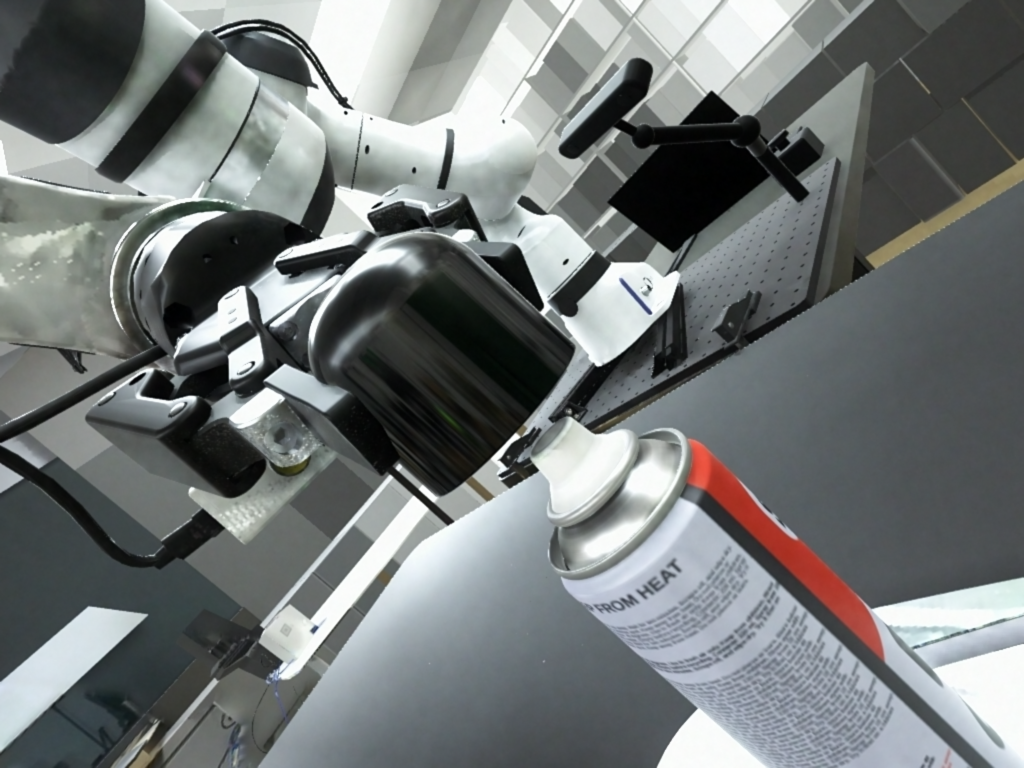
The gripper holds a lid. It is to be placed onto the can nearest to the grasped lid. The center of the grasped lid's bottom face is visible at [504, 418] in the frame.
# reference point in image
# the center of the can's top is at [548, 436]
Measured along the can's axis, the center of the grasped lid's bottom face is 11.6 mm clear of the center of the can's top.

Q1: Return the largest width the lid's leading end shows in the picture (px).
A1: 206
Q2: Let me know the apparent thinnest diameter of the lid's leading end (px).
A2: 30
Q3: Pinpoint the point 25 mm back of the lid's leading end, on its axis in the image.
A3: [434, 354]
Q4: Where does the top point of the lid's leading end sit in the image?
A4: [572, 344]
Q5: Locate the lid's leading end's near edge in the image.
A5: [516, 432]
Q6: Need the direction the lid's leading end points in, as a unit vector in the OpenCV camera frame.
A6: [0.73, 0.68, 0.11]
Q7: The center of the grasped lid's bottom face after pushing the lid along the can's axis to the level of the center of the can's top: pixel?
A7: [536, 447]
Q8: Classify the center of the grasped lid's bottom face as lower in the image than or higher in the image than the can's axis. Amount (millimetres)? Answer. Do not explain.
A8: 4 mm lower
